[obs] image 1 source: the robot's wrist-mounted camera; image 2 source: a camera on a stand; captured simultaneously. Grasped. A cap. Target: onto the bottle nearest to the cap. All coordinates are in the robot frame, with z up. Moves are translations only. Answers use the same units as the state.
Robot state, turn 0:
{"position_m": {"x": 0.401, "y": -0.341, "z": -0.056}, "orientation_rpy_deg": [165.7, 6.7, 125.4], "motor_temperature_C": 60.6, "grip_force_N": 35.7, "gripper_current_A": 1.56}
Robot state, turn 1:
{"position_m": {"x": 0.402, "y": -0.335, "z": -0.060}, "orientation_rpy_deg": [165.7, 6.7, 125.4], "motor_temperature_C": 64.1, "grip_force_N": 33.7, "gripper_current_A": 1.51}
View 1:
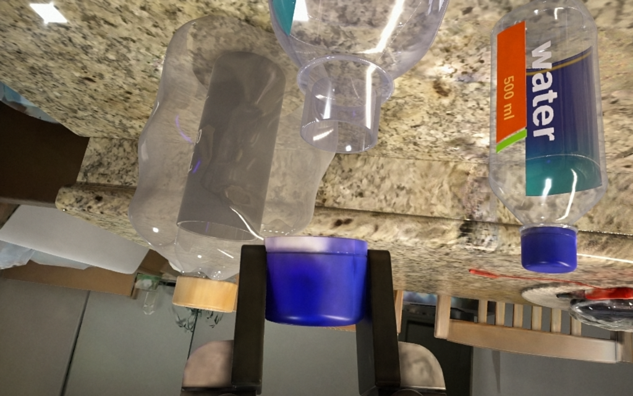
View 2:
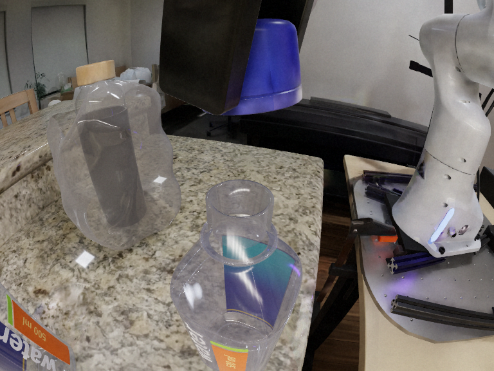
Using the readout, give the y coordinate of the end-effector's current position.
-0.335
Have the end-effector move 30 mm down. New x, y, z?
{"x": 0.402, "y": -0.335, "z": -0.090}
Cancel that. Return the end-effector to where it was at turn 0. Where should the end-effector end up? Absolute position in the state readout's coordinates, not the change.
{"x": 0.401, "y": -0.341, "z": -0.056}
